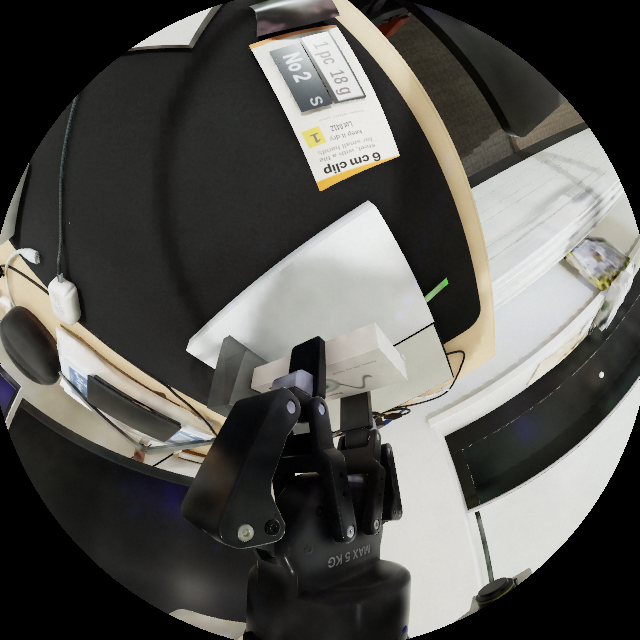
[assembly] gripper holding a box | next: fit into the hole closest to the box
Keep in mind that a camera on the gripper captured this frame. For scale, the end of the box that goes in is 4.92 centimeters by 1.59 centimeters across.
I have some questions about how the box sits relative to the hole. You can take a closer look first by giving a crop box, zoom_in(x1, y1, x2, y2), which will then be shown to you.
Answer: zoom_in(150, 230, 420, 500)
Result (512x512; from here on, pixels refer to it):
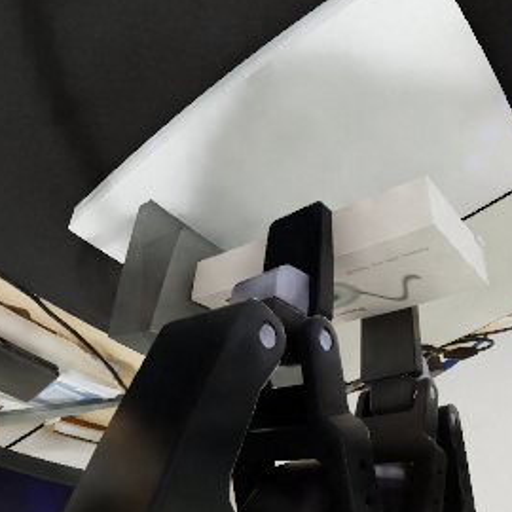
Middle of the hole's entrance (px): [240, 307]
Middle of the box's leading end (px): [240, 302]
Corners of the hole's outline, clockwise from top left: [199, 257], [282, 312], [277, 349], [187, 299]
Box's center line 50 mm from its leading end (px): [343, 274]
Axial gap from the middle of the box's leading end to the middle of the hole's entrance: 2.7 mm
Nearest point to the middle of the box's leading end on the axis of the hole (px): [244, 306]
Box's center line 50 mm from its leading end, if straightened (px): [344, 275]
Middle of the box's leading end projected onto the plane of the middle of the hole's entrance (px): [235, 303]
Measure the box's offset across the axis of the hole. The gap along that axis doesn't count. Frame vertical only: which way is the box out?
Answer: Toward the top
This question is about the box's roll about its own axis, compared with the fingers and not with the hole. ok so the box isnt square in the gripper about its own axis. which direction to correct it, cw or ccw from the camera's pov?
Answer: cw
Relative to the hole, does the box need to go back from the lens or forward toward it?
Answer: Back from the lens, 2.2 mm.
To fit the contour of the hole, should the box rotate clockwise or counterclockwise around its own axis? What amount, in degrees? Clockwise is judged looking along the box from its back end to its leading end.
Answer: Clockwise, 6°
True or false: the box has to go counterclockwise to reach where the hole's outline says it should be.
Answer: False.
